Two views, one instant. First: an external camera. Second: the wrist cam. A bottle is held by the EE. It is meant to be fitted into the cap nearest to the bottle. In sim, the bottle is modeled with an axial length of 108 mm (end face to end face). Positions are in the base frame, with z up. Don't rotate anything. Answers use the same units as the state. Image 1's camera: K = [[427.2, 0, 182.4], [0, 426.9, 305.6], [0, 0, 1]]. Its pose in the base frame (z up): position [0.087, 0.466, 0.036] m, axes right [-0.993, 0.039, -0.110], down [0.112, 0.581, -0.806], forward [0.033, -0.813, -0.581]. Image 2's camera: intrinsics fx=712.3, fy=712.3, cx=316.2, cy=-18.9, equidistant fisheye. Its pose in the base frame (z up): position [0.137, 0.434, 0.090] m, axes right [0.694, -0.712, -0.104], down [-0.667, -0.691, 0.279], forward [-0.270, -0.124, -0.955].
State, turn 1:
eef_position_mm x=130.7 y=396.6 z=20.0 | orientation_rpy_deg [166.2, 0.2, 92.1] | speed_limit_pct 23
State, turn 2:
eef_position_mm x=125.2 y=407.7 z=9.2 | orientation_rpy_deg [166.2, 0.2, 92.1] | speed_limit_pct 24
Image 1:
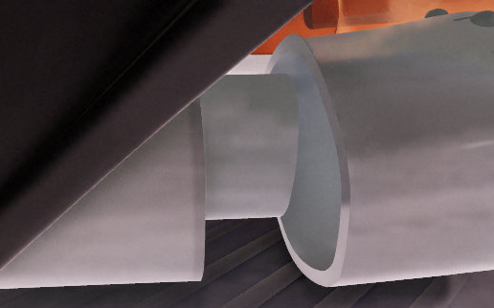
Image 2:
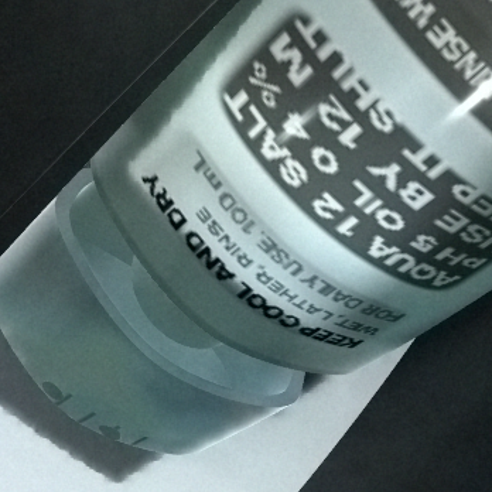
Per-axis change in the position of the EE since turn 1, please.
x=-5.5 y=11.1 z=-10.8
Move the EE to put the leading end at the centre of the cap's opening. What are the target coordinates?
x=123.0 y=406.5 z=7.1
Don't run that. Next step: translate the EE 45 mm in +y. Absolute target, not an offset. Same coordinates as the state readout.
x=125.2 y=452.7 z=9.2
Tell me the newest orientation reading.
[166.2, 0.2, 92.1]
